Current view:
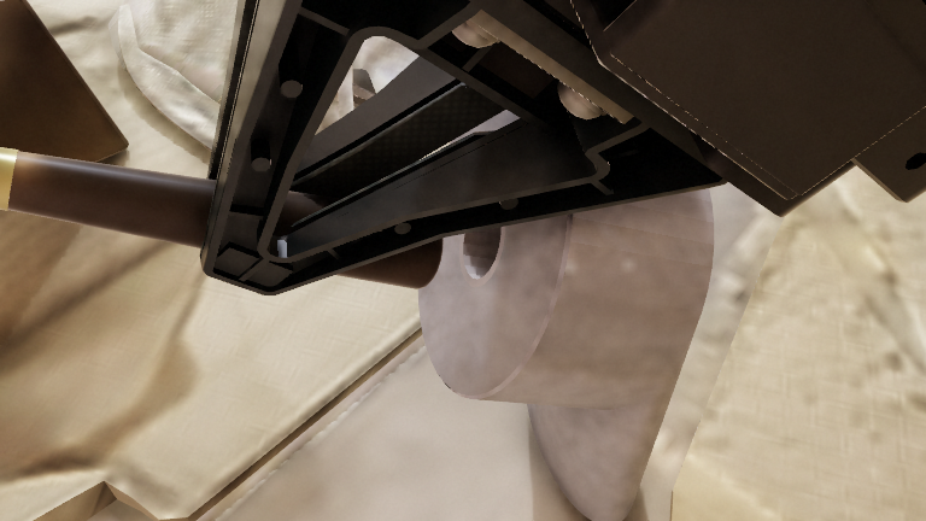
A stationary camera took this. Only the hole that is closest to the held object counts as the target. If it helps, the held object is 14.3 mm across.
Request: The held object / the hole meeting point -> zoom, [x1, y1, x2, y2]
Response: [320, 170, 540, 390]
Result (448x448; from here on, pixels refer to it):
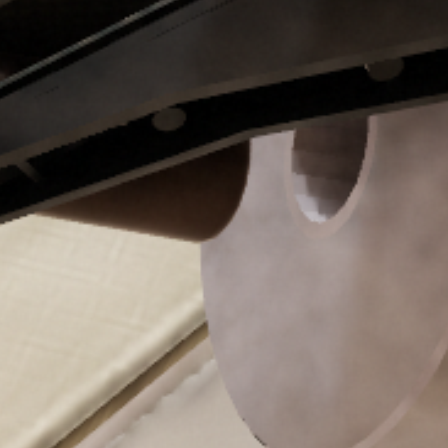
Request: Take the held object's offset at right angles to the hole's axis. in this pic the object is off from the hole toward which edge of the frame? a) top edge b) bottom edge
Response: b
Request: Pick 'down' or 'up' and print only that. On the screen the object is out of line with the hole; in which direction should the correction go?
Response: up
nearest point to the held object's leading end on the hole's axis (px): (246, 126)
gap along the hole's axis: 0.0085 m
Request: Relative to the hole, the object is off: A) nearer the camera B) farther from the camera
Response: B
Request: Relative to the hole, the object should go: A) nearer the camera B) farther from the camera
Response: A
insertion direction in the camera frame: [0.89, 0.14, 0.43]
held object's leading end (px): (224, 169)
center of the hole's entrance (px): (328, 140)
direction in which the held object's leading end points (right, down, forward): [0.89, 0.15, 0.43]
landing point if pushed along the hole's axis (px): (305, 182)
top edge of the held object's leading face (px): (237, 94)
